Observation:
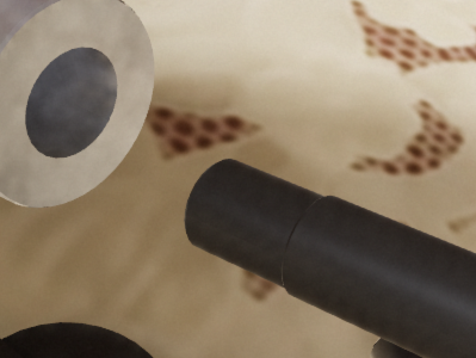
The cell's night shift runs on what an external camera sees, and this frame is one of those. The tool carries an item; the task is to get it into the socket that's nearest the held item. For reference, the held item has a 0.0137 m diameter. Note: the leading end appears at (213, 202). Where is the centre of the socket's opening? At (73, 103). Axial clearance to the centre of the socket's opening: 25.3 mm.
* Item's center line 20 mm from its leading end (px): (336, 255)
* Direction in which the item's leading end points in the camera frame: [-0.84, -0.32, 0.45]
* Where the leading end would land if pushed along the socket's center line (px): (84, 136)
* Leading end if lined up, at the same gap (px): (205, 168)
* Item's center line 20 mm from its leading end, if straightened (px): (332, 262)
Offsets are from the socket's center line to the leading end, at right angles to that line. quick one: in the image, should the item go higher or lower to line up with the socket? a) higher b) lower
a
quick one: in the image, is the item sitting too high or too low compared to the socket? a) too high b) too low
b
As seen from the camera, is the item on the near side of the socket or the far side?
far
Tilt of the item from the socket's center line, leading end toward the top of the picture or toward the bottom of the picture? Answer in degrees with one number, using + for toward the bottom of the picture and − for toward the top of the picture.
3
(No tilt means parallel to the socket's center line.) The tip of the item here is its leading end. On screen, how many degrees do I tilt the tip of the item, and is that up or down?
3°, up
